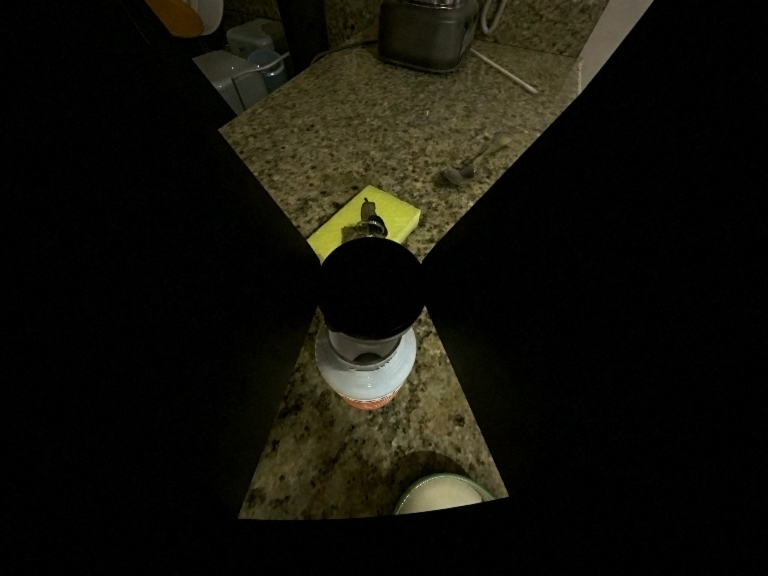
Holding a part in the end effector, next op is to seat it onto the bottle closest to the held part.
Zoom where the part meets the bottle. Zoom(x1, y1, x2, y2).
zoom(270, 240, 480, 450)
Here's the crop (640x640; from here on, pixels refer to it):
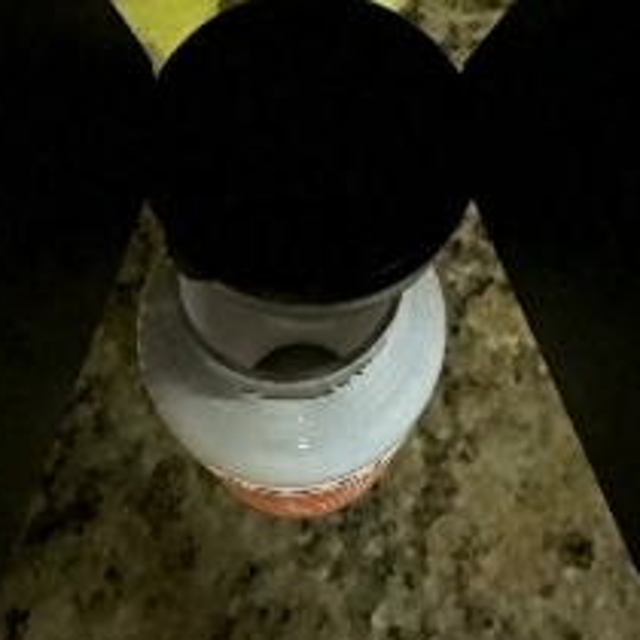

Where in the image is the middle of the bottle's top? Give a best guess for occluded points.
(288, 262)

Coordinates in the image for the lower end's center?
(310, 171)

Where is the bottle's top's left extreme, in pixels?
(168, 269)

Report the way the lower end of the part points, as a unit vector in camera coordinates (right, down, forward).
[-0.05, 0.40, 0.92]

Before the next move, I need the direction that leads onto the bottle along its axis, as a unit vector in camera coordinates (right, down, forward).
[-0.04, 0.50, 0.87]

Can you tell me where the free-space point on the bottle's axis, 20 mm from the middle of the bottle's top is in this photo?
(282, 198)

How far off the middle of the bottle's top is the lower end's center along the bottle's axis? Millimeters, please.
7 mm

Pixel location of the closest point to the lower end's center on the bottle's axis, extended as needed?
(286, 243)

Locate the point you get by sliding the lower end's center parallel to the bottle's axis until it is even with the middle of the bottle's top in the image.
(311, 193)

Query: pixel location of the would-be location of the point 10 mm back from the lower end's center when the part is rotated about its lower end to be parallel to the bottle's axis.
(310, 133)

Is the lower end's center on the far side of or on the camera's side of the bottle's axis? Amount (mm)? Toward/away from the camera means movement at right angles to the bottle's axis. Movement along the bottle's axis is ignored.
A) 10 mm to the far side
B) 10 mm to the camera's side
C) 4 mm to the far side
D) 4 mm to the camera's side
A

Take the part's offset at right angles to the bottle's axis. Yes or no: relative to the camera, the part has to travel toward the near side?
Yes

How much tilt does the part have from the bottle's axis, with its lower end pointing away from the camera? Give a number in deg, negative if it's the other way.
6

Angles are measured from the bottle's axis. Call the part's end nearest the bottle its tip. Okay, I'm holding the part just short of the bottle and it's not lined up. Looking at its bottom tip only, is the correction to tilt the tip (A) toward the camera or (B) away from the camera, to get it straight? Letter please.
A

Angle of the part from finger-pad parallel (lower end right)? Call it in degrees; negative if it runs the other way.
1
